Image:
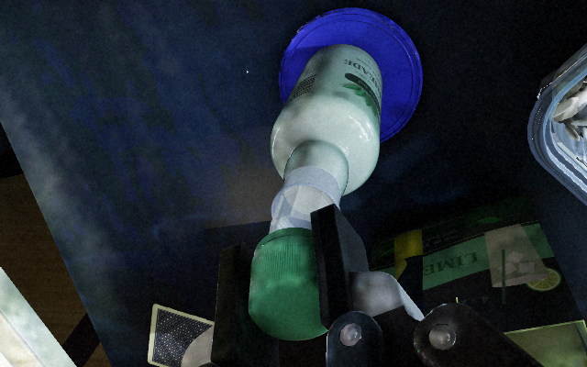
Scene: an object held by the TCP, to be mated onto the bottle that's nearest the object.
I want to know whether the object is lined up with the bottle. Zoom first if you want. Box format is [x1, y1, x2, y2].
[220, 190, 380, 350]
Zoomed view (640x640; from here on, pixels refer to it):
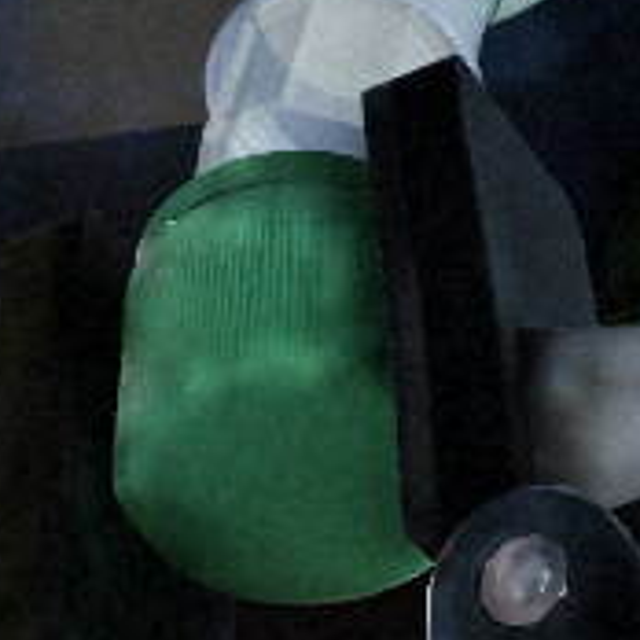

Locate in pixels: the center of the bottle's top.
[312, 200]

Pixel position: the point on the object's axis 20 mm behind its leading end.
[299, 483]

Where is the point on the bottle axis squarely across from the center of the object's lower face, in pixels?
[292, 273]

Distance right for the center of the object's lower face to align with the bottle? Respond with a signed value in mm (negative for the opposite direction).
-0.6

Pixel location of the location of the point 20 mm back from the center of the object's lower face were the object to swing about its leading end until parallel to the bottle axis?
[249, 464]

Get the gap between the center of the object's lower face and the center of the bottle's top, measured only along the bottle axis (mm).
9.1 mm

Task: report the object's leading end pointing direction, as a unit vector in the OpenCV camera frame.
[0.01, -0.58, 0.82]

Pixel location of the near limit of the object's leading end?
[335, 150]

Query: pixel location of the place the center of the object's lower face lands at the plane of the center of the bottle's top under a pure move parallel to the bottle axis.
[320, 200]

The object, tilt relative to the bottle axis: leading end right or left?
left

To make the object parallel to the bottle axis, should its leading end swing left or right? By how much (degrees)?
right, 10 degrees

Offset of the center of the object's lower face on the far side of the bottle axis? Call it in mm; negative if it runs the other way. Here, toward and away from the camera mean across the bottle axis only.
-0.2

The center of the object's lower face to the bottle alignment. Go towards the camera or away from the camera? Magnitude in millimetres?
away, 0.2 mm

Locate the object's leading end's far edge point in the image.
[268, 385]
